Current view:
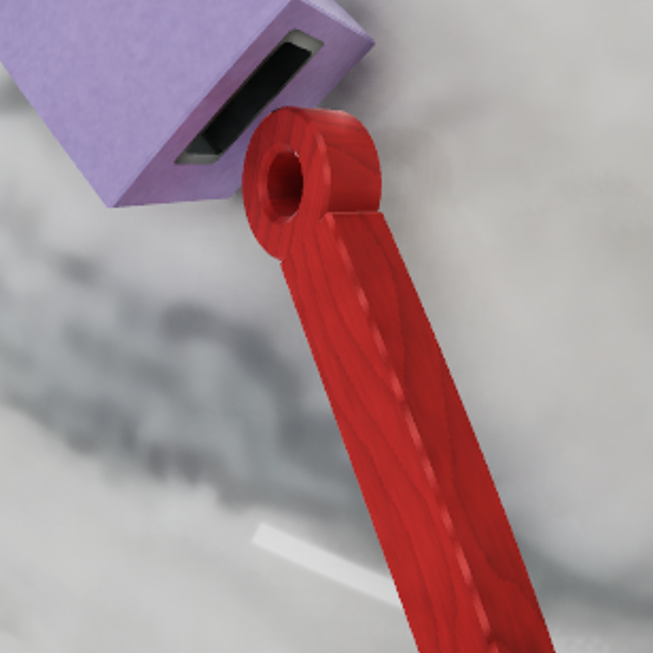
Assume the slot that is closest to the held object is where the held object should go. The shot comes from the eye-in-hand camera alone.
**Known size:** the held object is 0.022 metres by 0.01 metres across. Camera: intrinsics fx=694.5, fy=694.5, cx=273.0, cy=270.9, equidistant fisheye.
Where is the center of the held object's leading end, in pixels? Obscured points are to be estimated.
[284, 125]

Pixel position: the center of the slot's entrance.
[249, 101]

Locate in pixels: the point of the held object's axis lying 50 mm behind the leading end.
[408, 439]

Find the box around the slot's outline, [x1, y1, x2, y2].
[184, 40, 313, 154]

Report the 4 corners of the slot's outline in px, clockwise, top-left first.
[285, 40], [313, 52], [219, 154], [184, 153]

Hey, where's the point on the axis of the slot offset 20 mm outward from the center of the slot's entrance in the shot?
[336, 199]

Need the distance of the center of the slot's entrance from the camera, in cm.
10.5 cm

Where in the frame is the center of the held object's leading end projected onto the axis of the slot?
[271, 126]

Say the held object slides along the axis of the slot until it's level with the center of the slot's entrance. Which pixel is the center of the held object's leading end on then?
[262, 101]

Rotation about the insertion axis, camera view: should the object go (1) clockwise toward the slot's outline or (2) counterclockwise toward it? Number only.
1

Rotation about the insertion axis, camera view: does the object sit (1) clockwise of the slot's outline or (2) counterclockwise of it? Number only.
2

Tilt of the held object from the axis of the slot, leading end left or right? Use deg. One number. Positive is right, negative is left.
16.3

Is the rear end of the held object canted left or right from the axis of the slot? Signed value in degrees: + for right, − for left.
-16.3

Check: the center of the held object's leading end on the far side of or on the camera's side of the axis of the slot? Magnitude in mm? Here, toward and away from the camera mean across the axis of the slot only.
far side, 3.5 mm

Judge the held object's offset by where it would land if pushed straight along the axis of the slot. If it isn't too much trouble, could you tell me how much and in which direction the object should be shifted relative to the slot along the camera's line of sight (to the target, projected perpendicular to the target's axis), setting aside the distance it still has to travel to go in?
3.5 mm toward the camera

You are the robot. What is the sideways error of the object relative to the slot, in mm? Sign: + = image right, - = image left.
+1.4 mm

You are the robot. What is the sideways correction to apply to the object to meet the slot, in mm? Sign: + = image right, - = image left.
-1.4 mm

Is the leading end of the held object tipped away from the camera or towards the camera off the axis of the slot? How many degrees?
away, 15.6 degrees

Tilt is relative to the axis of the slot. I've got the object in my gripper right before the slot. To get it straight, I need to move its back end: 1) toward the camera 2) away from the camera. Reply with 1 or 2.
2
